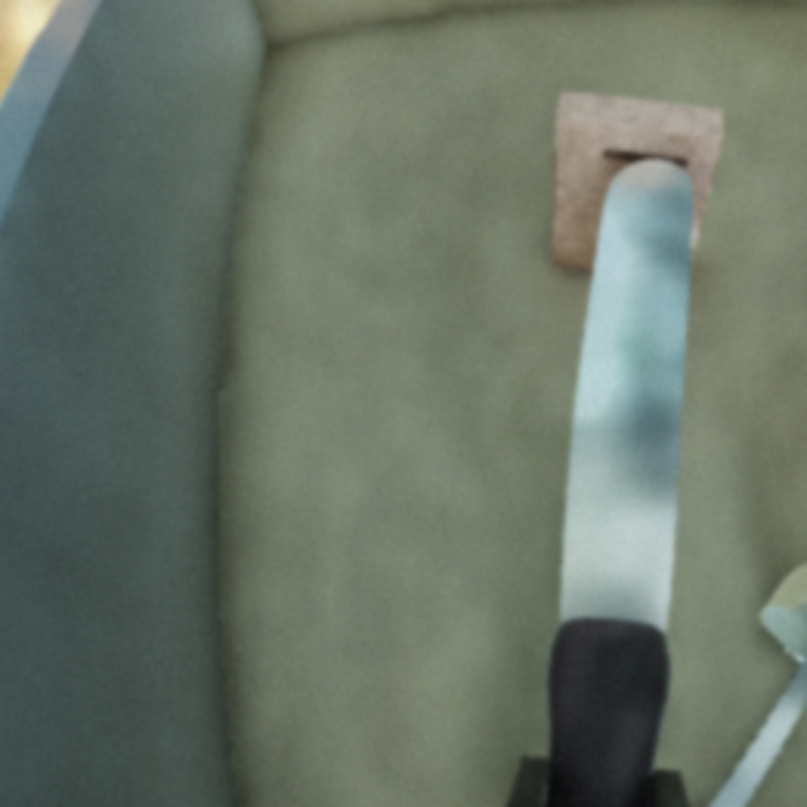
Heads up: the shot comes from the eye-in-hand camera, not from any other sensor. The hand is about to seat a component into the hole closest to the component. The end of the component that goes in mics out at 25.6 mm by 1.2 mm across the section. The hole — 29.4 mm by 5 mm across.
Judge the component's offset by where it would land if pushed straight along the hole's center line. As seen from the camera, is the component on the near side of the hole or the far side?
near
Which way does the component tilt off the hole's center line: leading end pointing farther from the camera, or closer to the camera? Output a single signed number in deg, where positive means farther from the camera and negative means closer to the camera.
0
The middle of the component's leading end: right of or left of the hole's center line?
right
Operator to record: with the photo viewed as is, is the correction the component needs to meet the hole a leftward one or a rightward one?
Leftward
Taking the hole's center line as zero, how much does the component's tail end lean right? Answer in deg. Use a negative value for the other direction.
-1
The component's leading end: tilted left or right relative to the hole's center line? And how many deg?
1 degree right
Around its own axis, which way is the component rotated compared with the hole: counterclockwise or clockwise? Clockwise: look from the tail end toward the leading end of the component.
counterclockwise
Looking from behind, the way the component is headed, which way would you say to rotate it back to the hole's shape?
Clockwise.
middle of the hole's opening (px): (645, 159)
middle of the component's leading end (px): (652, 159)
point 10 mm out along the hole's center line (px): (643, 179)
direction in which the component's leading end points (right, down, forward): [0.12, -0.90, 0.43]
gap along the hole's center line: 2.9 mm
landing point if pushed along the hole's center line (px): (652, 154)
